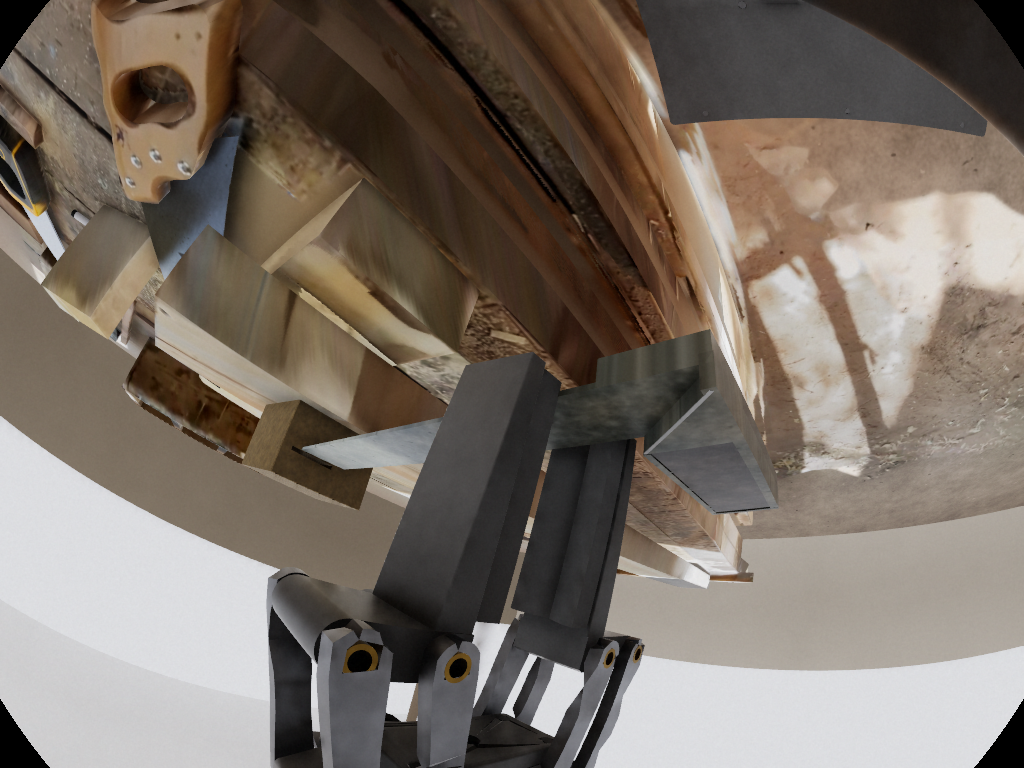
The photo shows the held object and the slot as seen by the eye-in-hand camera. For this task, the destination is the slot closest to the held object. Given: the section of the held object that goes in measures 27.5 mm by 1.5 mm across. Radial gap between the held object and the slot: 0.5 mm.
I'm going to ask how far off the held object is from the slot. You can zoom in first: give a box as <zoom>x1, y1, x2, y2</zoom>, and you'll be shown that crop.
<zoom>280, 370, 510, 600</zoom>
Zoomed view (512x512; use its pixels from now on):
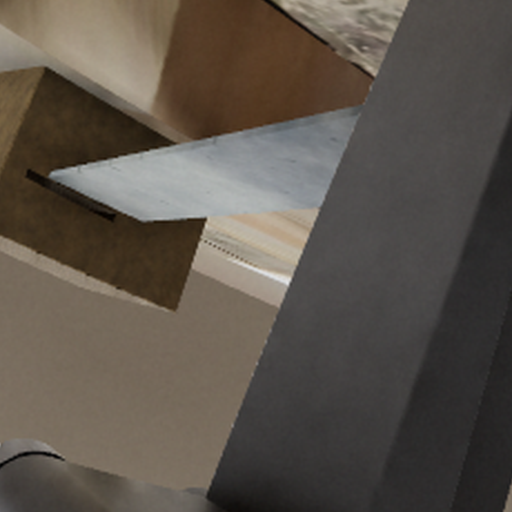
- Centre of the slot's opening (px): (71, 196)
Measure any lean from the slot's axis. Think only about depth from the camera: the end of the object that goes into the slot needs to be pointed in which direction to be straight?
Toward the camera
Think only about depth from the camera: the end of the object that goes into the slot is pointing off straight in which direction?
Away from the camera
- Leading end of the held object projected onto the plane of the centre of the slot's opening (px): (77, 195)
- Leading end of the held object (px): (97, 197)
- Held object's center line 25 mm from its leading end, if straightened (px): (149, 203)
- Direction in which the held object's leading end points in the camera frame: [-0.75, 0.20, 0.64]
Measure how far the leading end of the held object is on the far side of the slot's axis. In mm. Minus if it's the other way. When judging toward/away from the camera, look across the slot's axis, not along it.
1.7
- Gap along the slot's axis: 10.8 mm
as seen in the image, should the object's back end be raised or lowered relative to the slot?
it should be lowered.
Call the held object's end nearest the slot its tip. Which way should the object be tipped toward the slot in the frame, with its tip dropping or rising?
rising
